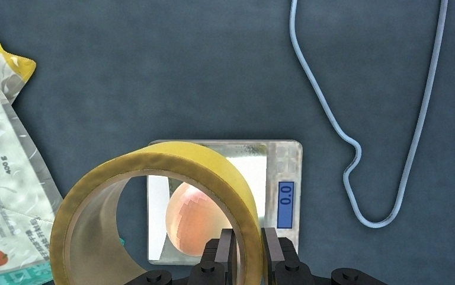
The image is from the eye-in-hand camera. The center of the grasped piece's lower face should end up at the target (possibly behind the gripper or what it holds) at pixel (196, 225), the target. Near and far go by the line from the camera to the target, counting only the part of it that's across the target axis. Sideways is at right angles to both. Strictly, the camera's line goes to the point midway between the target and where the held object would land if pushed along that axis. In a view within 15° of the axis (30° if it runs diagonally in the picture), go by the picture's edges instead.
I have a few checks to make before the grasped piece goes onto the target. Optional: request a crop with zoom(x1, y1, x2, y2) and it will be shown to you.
zoom(70, 35, 320, 285)
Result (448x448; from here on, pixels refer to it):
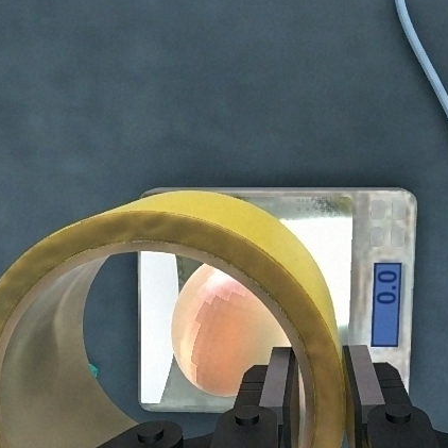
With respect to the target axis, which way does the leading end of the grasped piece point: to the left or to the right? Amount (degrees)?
0 degrees
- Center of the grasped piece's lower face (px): (193, 332)
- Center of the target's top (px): (226, 342)
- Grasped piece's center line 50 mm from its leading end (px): (152, 400)
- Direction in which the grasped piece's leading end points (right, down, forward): [0.06, -0.10, 0.99]
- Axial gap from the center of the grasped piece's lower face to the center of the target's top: 4 mm
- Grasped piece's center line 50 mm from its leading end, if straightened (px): (154, 399)
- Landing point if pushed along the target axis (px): (195, 329)
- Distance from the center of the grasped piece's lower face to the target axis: 12 mm
